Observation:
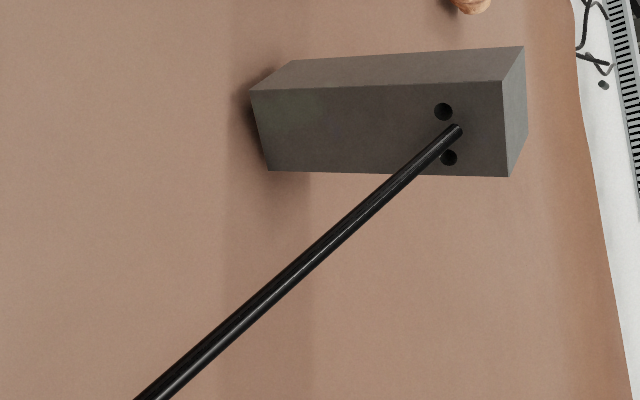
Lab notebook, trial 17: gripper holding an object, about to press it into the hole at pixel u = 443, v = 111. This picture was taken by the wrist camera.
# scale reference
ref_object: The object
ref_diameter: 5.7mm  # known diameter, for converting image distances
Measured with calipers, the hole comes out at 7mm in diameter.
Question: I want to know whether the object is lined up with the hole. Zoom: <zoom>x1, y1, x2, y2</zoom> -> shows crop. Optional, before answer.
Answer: <zoom>430, 80, 530, 180</zoom>
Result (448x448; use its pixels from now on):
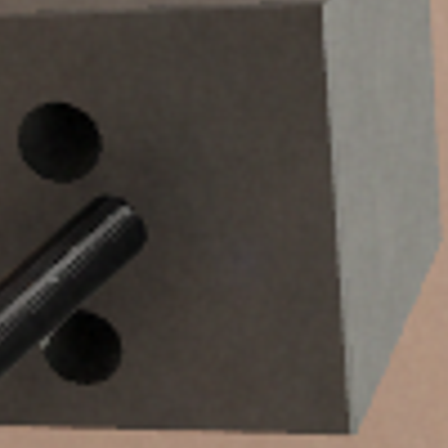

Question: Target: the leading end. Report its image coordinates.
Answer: x=114, y=227

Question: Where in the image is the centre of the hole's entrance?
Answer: x=59, y=142

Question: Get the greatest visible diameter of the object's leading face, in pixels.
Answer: 72 px

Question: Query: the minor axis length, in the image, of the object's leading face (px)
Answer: 54 px

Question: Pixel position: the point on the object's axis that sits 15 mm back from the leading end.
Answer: x=15, y=314

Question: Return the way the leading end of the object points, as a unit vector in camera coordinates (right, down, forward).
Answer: [0.63, -0.51, 0.58]

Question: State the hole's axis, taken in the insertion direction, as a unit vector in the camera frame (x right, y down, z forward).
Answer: [0.42, -0.48, 0.77]

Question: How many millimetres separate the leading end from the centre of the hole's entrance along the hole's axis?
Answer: 4.9 mm

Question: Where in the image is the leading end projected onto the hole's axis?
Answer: x=42, y=165

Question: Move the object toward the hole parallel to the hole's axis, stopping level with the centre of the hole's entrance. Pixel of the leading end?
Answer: x=130, y=203

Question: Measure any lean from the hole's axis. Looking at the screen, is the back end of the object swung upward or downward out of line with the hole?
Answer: downward

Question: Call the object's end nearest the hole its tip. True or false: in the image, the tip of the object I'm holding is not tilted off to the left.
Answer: True

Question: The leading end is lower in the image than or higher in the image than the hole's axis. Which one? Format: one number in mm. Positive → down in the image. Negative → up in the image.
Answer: 4.2

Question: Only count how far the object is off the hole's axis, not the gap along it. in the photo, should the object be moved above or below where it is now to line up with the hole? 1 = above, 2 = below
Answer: 1

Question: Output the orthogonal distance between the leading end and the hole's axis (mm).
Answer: 7.6 mm

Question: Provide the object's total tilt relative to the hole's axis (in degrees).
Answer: 16 degrees
